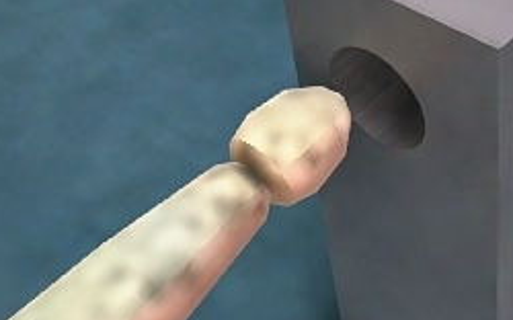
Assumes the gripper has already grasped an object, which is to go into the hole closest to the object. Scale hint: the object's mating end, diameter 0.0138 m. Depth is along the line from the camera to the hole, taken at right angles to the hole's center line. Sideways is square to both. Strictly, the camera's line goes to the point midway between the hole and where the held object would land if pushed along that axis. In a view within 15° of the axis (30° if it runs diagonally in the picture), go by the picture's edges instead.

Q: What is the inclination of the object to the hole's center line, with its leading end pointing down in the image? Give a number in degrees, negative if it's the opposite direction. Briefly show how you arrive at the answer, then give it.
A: Leading end at (340, 98)
30 mm back along its center line: (185, 244)
If it were straight, that would be at (180, 232)
The difference has a component of 11.6 px down in the image
At about 7.9 px/mm, that's 11.6 / 7.9 = 1.5 mm
Its back end leans asin(1.5 / 30) = 3° that way, so its leading end points up in the image
=> -3
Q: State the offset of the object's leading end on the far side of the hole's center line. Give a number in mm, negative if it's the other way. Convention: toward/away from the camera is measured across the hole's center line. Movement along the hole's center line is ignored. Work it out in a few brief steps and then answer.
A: Leading end at (340, 98), hole at (376, 99)
Gap along the axis ≈ 1.4 mm
Pushed straight in, it lands at (346, 93)
Its miss has a component of 18.8 px away from the camera
Scale that way ≈ 3.67 px/mm
Offset = 18.8 / 3.67 = 5.1 mm
=> 5.1
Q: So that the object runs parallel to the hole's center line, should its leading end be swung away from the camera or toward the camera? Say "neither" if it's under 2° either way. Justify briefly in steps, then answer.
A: If it were straight, the object would be seen about 61° from end-on
It's seen about 64° from end-on
Its back end leans 64 - 61 = 3° away from the camera, so its leading end points toward the camera
=> Away
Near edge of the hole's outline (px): (402, 77)
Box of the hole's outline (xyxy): [329, 46, 425, 149]
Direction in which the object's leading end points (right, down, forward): [0.67, -0.63, 0.40]
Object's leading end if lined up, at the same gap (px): (369, 104)
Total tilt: 4°
